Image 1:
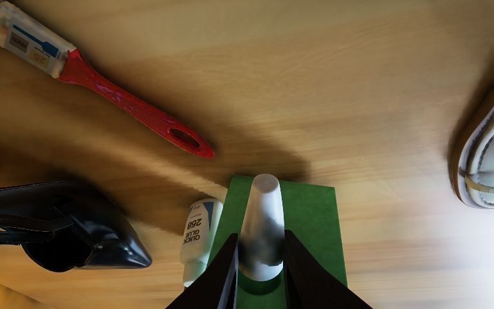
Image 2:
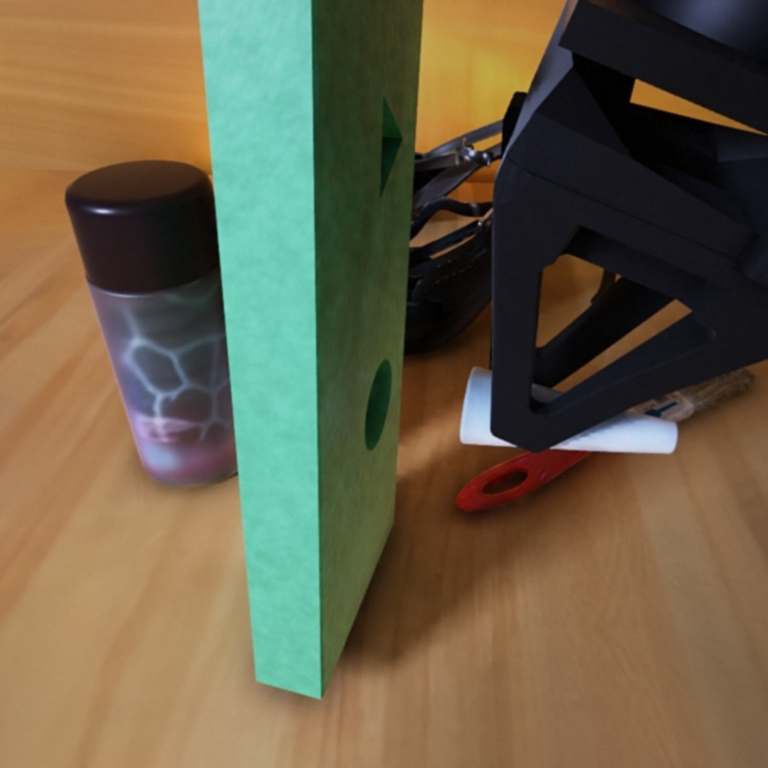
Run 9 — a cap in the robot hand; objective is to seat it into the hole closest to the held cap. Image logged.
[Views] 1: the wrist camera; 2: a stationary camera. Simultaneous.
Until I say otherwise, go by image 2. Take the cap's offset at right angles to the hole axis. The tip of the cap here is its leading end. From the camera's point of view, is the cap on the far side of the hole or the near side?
The near side
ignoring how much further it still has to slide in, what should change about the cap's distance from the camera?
make it farther
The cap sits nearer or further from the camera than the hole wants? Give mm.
Nearer, 3.4 mm.
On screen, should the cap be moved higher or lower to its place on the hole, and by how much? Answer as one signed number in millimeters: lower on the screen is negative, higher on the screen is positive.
-4.5 mm
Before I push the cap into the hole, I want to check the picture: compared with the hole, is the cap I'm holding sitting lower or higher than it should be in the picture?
higher
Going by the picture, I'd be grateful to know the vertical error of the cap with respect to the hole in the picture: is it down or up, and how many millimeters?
Up, 4.5 mm
